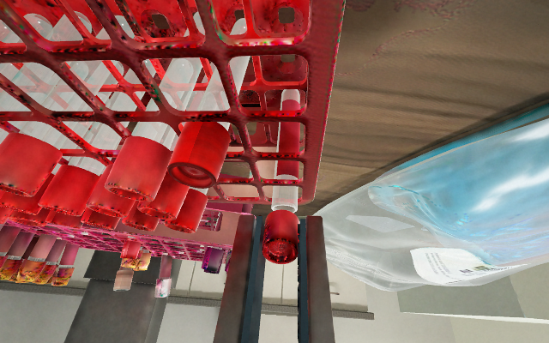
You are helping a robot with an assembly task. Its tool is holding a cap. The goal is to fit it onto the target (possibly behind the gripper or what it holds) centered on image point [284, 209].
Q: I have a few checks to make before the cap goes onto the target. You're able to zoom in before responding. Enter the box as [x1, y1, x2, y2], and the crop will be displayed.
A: [220, 170, 320, 270]
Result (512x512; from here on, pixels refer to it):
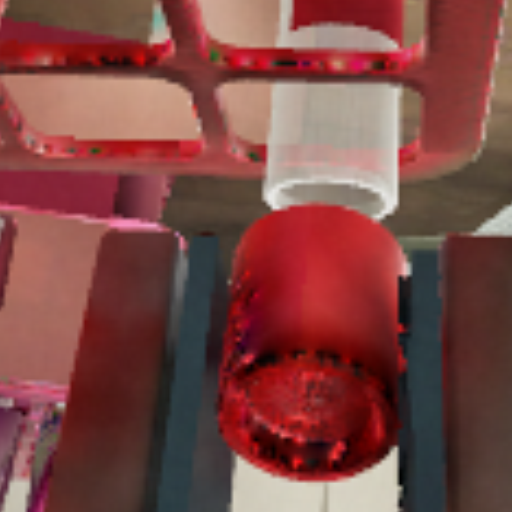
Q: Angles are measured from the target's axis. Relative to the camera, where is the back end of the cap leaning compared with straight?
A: Toward the camera
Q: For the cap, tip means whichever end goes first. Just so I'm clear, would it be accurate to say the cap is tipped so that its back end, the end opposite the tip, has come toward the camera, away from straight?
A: Yes
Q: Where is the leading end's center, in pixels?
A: (320, 266)
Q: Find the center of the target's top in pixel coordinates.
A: (330, 202)
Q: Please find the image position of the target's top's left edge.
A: (262, 198)
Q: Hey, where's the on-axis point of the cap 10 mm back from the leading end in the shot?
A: (312, 358)
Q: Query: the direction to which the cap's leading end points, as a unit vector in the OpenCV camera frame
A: [0.08, -0.53, 0.85]
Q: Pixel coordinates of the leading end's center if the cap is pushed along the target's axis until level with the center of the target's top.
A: (323, 211)
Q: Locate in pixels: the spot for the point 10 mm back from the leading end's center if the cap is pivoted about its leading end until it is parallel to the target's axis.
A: (313, 387)
